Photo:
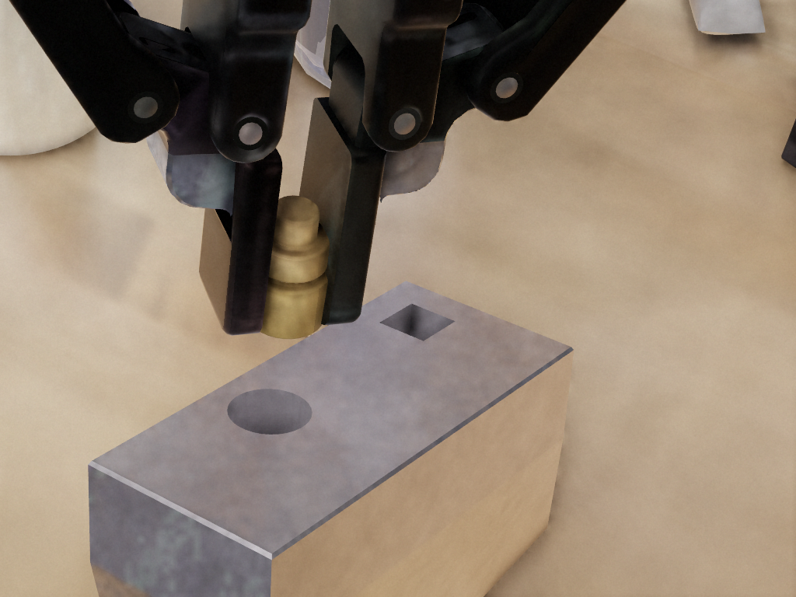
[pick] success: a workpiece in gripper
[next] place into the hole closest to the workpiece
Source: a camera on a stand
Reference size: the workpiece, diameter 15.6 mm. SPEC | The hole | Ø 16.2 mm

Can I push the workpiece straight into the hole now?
No. Tilt the workpiece's tail end 4° left and 11° away from the camera, pivoting on its leading end. Shift the workpiece 2 mm left and 2 mm toward the camera. Then push it straight in.
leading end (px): [283, 313]
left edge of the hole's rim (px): [226, 409]
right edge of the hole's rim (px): [312, 412]
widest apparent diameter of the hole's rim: 85 px
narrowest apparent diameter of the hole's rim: 45 px
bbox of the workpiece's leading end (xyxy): [242, 286, 324, 340]
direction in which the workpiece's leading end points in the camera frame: [-0.14, 0.76, 0.63]
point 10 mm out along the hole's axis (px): [271, 365]
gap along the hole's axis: 20 mm
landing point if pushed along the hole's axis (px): [280, 407]
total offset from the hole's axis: 3 mm
